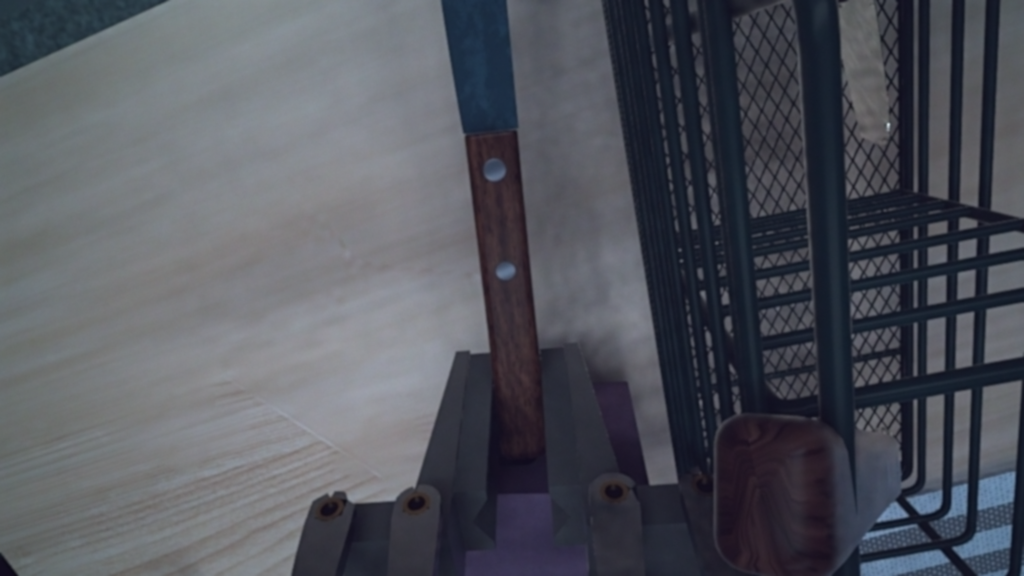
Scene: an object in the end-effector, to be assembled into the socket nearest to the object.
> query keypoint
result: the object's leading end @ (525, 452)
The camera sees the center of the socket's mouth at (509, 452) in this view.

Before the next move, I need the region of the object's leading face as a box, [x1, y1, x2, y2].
[504, 442, 547, 462]
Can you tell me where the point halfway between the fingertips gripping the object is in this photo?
(519, 381)
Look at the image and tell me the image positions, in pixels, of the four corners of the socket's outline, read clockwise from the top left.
(484, 440), (538, 439), (536, 465), (478, 466)
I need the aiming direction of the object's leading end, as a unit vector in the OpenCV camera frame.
[0.10, 0.94, 0.34]
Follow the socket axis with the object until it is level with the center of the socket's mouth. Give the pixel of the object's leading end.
(525, 454)
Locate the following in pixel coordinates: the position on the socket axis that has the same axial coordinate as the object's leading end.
(509, 449)
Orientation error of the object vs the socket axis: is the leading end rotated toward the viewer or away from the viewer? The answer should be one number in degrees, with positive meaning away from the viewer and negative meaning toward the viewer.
2
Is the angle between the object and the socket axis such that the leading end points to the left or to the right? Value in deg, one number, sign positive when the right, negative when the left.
1
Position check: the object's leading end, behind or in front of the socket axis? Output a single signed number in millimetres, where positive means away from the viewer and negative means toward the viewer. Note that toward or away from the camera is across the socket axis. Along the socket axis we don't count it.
-2
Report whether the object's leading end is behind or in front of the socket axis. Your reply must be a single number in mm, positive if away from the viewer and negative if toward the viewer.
-2
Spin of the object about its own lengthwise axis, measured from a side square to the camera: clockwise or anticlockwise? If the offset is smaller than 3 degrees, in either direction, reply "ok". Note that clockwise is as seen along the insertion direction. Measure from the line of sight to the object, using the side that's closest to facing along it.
ok
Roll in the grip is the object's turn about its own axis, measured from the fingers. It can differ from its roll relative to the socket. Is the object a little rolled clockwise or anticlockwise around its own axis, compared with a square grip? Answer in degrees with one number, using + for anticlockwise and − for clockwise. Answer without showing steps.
3
